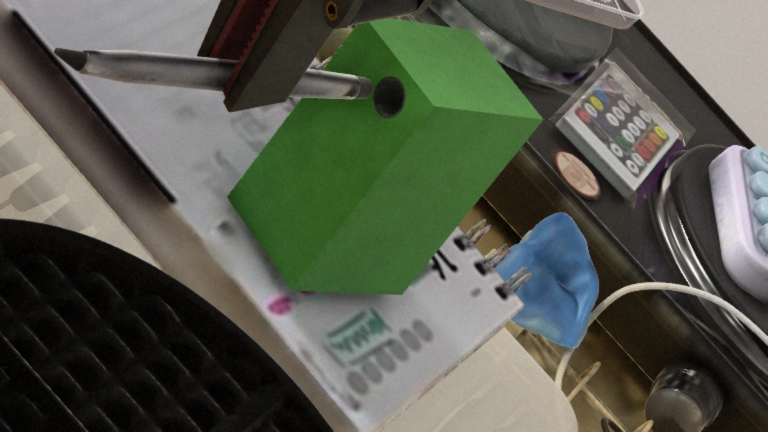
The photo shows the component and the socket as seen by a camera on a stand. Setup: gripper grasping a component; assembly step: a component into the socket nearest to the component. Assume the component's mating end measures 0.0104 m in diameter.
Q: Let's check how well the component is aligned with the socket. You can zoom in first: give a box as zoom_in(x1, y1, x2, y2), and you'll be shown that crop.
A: zoom_in(260, 50, 400, 190)
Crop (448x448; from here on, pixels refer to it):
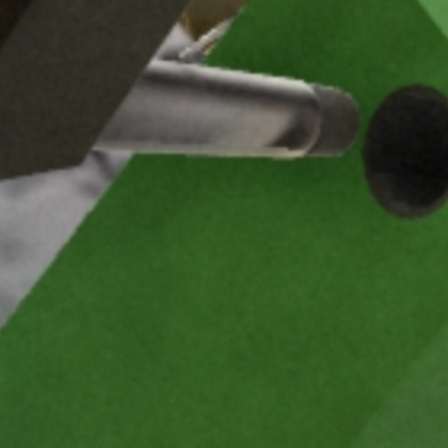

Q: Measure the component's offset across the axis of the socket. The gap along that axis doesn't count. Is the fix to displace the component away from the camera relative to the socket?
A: No

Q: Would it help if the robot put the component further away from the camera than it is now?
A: No
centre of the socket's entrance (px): [413, 151]
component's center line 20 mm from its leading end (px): [215, 111]
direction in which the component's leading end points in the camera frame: [0.65, 0.03, 0.76]
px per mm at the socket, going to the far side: 7.0
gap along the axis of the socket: 8 mm
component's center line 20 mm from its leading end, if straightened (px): [216, 107]
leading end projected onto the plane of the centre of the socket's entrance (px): [384, 128]
